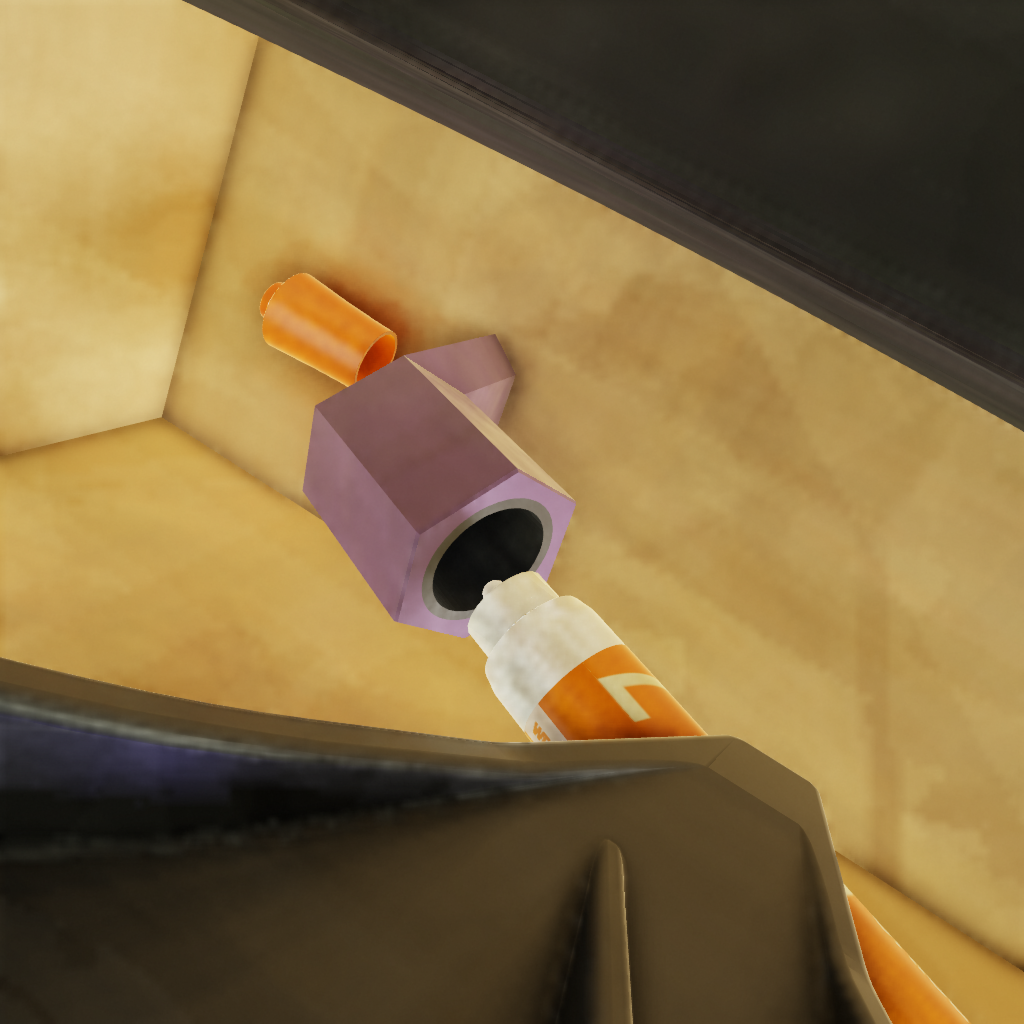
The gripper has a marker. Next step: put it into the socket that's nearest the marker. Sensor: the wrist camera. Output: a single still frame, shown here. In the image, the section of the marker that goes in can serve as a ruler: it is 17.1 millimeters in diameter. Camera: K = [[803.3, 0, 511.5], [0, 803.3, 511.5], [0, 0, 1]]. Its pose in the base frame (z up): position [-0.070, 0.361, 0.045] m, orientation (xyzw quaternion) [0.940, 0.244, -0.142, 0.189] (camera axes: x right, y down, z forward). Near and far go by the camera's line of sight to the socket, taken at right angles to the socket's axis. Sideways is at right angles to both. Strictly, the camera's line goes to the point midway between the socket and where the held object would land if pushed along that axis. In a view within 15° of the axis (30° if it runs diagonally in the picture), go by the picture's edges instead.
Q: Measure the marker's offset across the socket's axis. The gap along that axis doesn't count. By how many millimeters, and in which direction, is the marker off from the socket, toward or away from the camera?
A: 11 mm toward the camera
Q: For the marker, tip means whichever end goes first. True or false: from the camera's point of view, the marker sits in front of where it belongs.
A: True
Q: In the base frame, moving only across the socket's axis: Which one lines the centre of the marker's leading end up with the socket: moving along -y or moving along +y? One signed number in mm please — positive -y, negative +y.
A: 5
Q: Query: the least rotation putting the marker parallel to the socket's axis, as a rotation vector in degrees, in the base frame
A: [-2, -6, 4]
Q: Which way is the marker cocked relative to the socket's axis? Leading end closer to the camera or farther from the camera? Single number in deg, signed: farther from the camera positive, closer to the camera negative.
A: -7
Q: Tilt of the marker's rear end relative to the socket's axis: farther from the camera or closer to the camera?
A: farther
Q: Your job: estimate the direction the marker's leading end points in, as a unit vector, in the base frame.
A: [-0.91, 0.08, -0.40]
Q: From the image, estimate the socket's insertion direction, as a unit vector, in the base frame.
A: [-0.87, 0.00, -0.49]
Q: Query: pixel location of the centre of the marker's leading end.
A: (488, 584)
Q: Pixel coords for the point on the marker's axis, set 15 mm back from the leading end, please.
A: (554, 663)
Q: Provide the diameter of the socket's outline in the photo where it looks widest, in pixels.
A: 131
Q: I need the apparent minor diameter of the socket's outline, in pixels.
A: 74
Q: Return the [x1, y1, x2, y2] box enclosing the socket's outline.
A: [432, 508, 543, 611]
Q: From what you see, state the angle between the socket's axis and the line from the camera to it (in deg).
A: 55
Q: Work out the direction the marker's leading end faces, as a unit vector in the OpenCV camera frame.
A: [-0.59, -0.65, 0.48]
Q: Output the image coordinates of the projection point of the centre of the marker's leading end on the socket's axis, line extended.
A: (526, 603)
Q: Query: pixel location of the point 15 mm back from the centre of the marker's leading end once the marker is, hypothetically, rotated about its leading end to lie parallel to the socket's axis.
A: (550, 658)
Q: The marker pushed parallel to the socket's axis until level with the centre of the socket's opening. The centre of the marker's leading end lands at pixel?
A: (450, 539)
